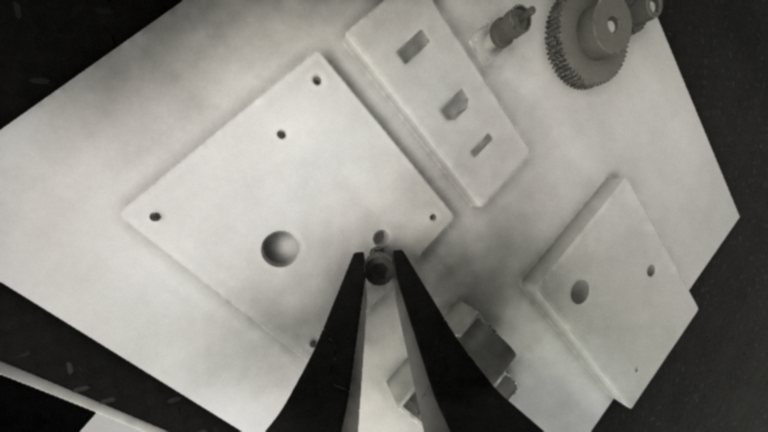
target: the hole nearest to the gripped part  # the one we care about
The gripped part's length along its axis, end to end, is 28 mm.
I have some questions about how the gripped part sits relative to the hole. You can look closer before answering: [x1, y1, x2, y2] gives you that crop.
[330, 190, 430, 290]
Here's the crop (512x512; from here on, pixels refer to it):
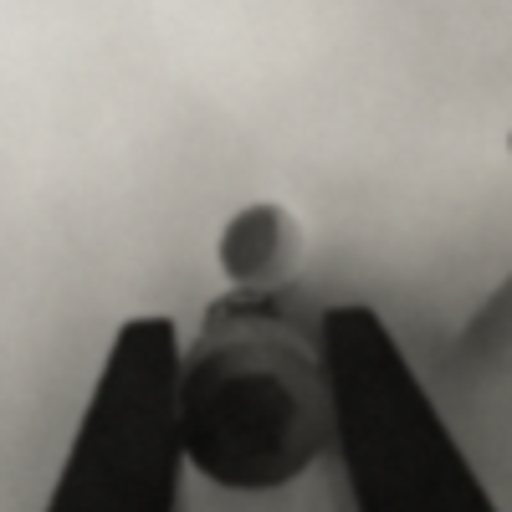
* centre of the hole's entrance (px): (264,248)
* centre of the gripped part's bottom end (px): (242,326)
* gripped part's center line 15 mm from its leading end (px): (247,369)
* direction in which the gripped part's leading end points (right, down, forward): [-0.06, -0.12, 0.99]
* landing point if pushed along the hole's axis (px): (234,321)
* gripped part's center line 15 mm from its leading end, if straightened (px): (289,362)
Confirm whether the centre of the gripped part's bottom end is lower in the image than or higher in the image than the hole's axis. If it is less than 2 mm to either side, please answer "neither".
lower
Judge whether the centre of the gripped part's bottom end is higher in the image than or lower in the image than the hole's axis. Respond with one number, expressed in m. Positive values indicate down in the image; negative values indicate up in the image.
0.0074
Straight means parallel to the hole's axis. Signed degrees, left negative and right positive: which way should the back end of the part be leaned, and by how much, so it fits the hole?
+14.7°
